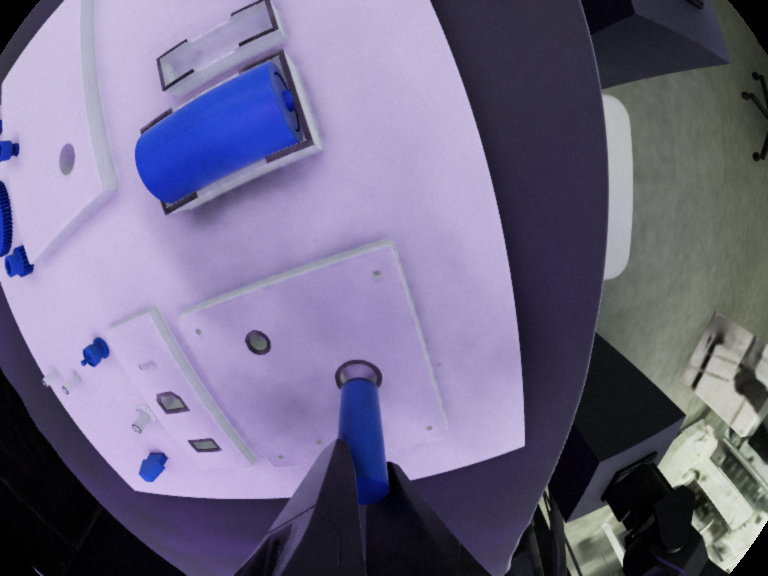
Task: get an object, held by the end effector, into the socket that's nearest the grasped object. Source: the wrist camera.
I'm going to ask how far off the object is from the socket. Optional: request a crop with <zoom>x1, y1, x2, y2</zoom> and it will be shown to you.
<zoom>220, 250, 470, 500</zoom>
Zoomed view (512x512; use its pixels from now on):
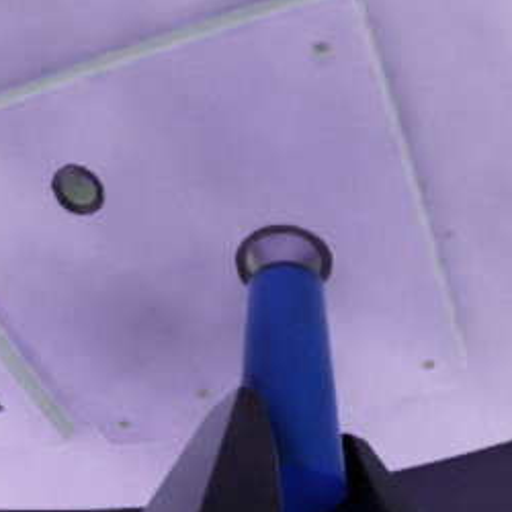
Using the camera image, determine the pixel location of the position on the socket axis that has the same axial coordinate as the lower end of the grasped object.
(281, 307)
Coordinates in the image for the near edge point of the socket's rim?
(285, 233)
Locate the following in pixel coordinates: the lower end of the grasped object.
(285, 291)
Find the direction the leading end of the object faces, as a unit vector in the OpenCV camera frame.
[-0.08, -0.33, 0.94]
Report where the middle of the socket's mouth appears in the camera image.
(283, 264)
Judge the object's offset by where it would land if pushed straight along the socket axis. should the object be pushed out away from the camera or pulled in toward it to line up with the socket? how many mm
pushed out away from the camera, 4.7 mm
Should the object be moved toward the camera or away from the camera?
away from the camera
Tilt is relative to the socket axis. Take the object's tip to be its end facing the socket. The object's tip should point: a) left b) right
b
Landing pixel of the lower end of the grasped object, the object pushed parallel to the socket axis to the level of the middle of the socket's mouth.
(287, 247)
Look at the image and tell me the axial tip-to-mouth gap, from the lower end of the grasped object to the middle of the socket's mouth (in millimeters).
15.3
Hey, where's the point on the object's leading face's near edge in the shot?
(287, 259)
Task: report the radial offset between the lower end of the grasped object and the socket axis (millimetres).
4.7
